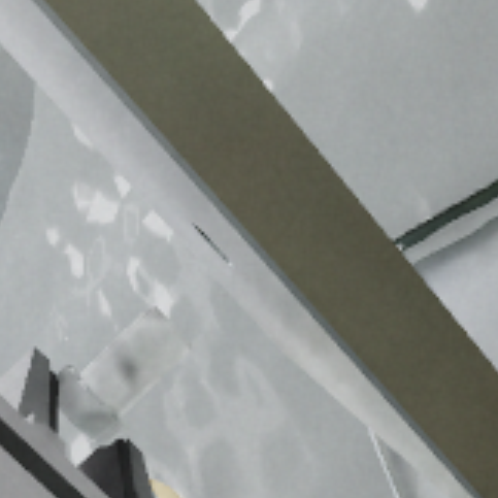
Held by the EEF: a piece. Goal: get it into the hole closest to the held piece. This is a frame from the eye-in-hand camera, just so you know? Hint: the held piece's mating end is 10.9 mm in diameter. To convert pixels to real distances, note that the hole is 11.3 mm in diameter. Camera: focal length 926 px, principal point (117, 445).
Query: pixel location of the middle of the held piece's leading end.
(173, 325)

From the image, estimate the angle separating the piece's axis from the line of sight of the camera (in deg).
89

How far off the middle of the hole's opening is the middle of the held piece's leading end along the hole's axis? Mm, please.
15.0 mm

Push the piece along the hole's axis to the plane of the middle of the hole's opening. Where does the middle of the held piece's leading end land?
(234, 266)

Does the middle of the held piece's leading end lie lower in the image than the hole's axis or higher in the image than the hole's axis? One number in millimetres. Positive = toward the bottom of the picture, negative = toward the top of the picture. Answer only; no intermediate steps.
5.3

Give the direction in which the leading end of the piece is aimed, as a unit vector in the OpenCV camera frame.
[0.72, -0.68, -0.12]

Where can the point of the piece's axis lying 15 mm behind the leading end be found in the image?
(114, 382)

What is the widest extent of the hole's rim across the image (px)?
63

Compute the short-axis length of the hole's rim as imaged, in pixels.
4

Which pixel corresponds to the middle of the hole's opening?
(214, 245)

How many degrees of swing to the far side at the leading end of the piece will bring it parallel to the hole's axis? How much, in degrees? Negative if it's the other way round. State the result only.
-2

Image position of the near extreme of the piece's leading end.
(174, 325)
